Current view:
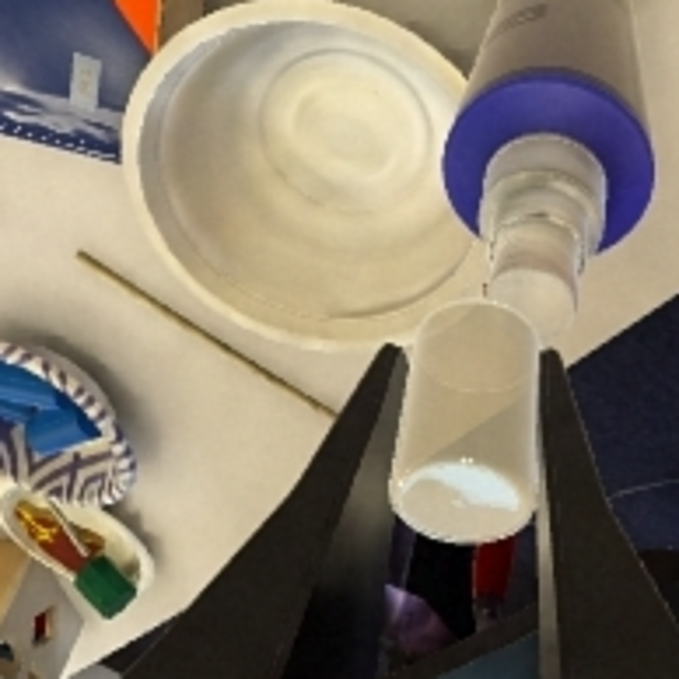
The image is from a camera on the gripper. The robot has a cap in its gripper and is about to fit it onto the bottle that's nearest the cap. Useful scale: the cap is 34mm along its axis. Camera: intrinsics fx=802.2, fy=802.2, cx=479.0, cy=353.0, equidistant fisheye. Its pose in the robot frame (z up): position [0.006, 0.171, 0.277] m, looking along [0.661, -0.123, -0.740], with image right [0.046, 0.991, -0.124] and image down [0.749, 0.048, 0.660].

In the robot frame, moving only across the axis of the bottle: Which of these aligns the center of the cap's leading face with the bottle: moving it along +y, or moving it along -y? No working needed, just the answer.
+y

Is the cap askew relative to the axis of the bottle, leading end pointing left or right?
Left

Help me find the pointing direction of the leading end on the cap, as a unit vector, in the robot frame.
[-0.02, -0.06, -1.00]

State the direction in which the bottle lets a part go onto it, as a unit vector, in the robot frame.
[0.00, 0.00, -1.00]
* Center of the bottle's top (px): (529, 308)
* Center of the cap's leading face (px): (477, 348)
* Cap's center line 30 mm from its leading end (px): (463, 485)
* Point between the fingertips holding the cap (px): (468, 355)
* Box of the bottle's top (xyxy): [483, 270, 575, 344]
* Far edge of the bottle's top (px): (523, 343)
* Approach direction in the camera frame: [0.12, -0.66, 0.74]
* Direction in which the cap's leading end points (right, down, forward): [0.07, -0.68, 0.73]
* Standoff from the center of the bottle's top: 12.6 mm
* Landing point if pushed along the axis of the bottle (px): (485, 303)
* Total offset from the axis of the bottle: 8.2 mm
